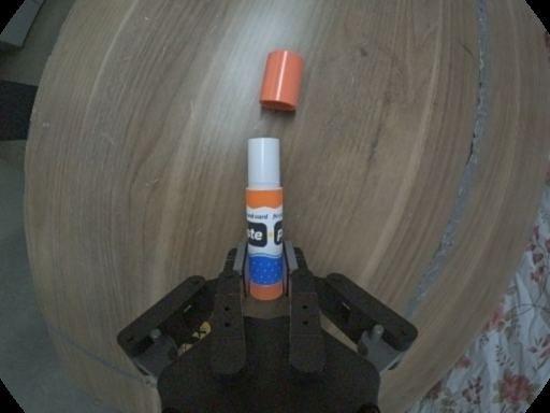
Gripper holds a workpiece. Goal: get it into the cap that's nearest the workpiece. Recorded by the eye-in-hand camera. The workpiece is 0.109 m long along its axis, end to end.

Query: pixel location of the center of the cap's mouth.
(277, 105)
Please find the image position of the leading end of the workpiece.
(263, 140)
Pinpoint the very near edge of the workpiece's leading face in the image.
(263, 137)
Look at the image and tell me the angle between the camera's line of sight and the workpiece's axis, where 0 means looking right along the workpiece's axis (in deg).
83 deg
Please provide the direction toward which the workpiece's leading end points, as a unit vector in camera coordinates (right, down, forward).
[-0.01, -0.99, -0.17]
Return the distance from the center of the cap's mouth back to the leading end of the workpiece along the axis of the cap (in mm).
24.5 mm
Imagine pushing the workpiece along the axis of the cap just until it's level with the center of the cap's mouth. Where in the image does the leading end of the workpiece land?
(269, 104)
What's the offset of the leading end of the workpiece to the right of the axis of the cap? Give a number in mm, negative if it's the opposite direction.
-5.3
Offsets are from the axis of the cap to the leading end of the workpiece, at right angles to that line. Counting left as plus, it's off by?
5.3 mm
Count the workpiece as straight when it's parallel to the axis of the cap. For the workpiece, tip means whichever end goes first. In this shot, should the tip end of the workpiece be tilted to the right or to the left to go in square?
It should be tilted to the right.
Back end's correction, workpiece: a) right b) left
b
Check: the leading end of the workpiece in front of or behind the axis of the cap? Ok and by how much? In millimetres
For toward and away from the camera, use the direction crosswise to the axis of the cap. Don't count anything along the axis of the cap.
Hard to tell from this view: probably between 2.0 mm in front and 12.0 mm behind. I'd look again from closer, or from another side.
